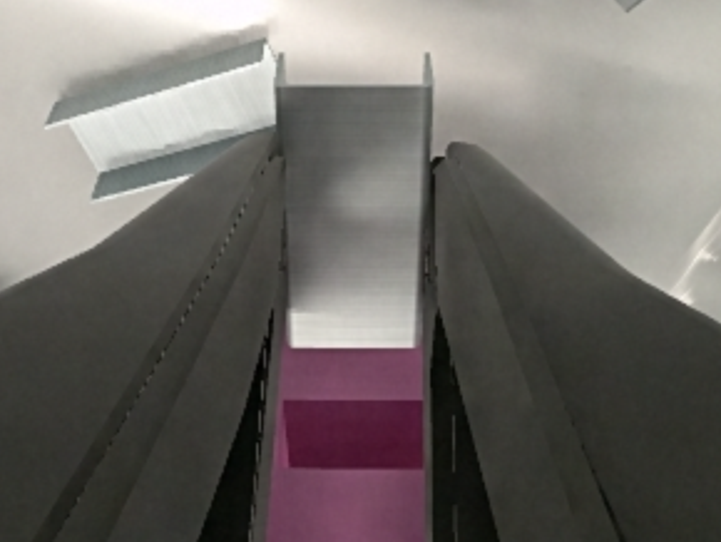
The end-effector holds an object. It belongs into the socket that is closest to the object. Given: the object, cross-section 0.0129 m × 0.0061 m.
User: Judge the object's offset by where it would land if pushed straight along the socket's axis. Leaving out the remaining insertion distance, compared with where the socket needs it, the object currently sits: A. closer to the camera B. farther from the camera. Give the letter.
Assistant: B

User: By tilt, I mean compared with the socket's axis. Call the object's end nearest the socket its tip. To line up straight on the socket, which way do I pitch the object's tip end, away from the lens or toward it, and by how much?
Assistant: Away from the lens, 5°

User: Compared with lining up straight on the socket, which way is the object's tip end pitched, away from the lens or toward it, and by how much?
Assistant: Toward the lens, 5°

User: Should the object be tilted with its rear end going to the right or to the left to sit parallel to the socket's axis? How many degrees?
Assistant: 0°

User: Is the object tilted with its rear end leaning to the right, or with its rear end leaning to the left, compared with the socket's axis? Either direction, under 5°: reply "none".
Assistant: none
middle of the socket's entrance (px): [355, 434]
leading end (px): [354, 326]
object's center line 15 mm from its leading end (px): [354, 205]
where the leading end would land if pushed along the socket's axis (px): [355, 418]
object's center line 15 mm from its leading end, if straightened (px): [353, 214]
